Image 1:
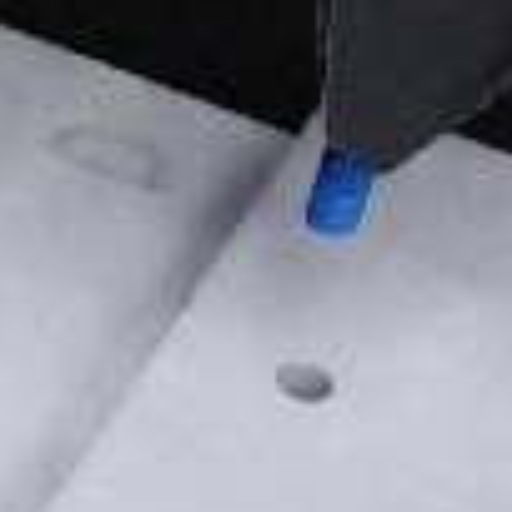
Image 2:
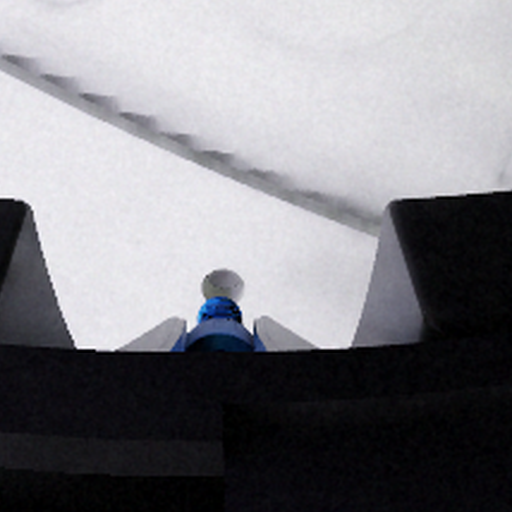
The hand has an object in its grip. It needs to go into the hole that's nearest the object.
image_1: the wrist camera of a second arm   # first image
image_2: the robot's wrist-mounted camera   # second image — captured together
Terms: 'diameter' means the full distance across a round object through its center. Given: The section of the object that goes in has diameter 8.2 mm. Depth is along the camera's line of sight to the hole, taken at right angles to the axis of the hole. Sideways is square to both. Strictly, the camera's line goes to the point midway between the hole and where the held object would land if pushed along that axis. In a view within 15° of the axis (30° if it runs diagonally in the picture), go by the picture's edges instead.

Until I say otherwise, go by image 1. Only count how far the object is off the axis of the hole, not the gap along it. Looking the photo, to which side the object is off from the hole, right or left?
Left
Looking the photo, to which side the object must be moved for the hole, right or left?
Right
